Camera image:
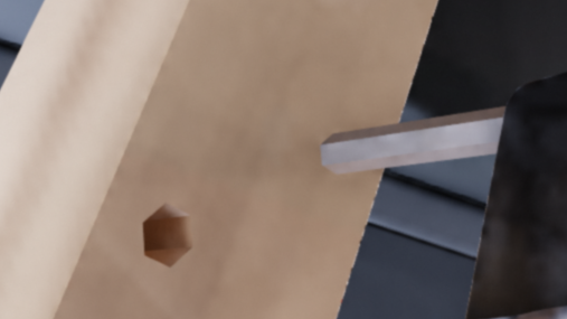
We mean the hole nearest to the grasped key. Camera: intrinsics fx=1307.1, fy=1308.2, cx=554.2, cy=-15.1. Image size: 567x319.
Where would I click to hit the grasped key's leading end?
(334, 153)
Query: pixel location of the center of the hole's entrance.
(168, 235)
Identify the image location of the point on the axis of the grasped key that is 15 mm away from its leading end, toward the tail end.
(431, 140)
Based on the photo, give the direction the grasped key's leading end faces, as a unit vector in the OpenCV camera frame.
[-0.76, 0.17, 0.62]
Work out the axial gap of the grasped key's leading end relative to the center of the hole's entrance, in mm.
32.3 mm
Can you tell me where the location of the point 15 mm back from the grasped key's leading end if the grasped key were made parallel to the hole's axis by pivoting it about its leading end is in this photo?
(426, 139)
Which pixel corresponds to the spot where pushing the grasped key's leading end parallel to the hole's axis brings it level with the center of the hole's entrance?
(175, 178)
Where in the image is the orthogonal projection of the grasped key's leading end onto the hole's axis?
(328, 218)
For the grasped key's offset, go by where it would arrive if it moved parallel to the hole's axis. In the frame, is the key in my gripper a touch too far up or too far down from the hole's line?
up
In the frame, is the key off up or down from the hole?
up
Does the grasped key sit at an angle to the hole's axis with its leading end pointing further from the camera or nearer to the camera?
nearer
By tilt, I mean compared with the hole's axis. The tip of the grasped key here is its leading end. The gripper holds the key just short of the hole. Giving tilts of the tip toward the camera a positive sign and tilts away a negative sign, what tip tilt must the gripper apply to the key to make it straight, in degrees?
-3°
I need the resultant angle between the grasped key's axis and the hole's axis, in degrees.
3°
